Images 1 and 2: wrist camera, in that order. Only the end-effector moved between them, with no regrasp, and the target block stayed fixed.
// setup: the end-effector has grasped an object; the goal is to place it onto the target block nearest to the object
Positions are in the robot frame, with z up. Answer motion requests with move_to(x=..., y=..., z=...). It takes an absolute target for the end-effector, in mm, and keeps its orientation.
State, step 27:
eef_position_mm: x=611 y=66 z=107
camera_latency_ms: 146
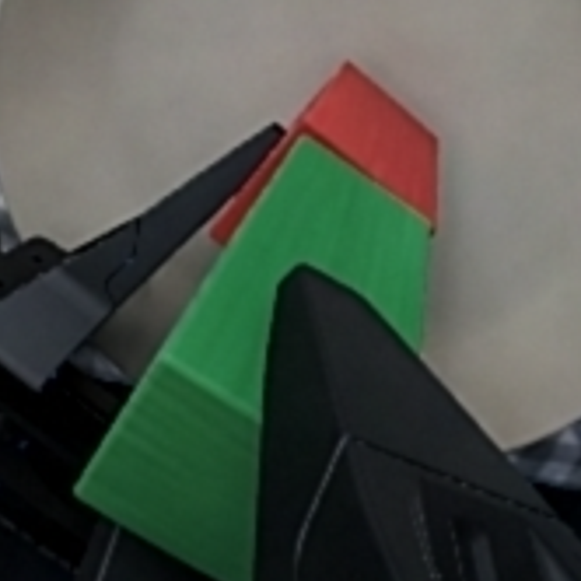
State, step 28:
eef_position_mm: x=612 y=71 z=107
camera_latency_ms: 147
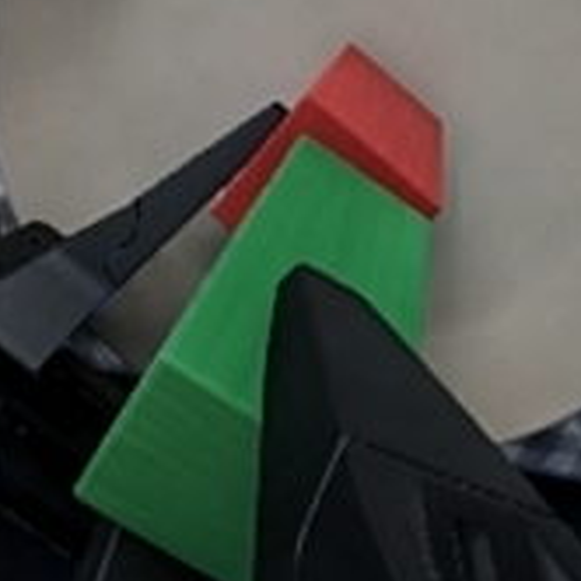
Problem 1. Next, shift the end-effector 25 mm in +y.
move_to(x=612, y=96, z=107)

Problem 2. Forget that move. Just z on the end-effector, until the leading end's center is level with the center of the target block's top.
move_to(x=612, y=71, z=106)
